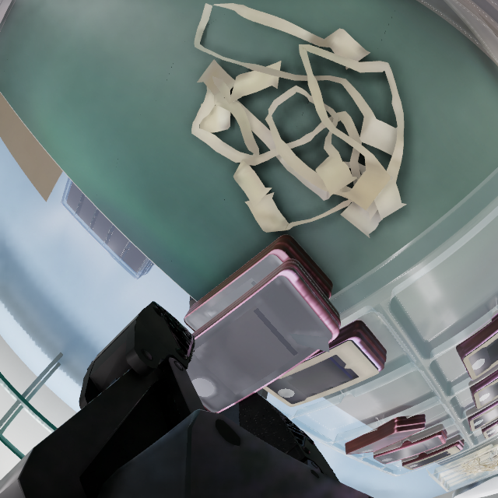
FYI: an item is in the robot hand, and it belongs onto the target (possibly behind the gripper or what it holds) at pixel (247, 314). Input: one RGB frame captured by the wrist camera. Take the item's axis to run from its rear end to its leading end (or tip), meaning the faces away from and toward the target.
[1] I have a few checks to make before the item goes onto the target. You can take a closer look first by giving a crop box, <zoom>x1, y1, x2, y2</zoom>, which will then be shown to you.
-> <zoom>170, 190, 430, 450</zoom>
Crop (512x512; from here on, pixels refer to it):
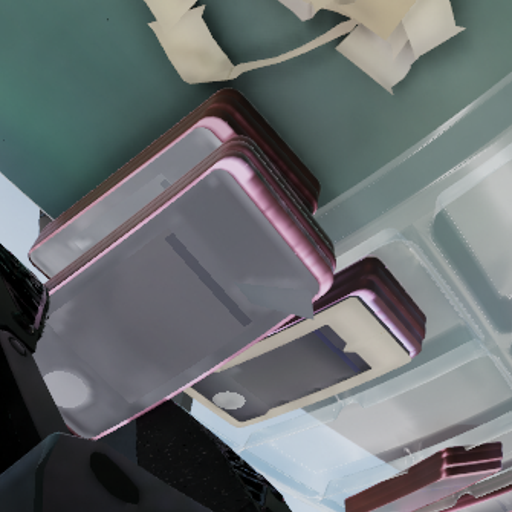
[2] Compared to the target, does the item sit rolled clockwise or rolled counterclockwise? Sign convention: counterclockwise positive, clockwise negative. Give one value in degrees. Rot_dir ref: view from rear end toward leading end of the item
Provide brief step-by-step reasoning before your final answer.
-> Across its leading end, its midline runs from x=44, y=371 to x=293, y=191
Matched to the target, that would run from x=45, y=372 to x=292, y=190
So it's rolled about 1° clockwise
So: -1
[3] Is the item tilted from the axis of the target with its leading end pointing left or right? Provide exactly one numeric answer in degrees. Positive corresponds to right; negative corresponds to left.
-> -5
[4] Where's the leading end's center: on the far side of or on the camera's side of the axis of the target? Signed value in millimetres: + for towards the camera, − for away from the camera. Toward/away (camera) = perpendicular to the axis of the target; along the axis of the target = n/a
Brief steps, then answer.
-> Leading end at x=159, y=294, target at x=153, y=245
Gap along the axis ≈ 20.8 mm
Pushed straight on, it lands at x=172, y=253
Its miss has a component of 1.8 px away from the camera
Scale that way ≈ 2.09 px/mm
Offset = 1.8 / 2.09 = 0.9 mm
So: -0.9
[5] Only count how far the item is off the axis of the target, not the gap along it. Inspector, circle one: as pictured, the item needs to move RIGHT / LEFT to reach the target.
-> Left
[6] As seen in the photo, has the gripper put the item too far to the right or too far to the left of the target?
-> It has put it too far to the right.
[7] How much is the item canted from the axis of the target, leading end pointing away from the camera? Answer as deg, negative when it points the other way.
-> 21
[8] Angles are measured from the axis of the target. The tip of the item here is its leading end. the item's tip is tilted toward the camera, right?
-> no
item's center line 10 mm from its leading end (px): x=158, y=308
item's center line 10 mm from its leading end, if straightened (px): x=152, y=316
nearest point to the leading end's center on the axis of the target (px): x=139, y=285
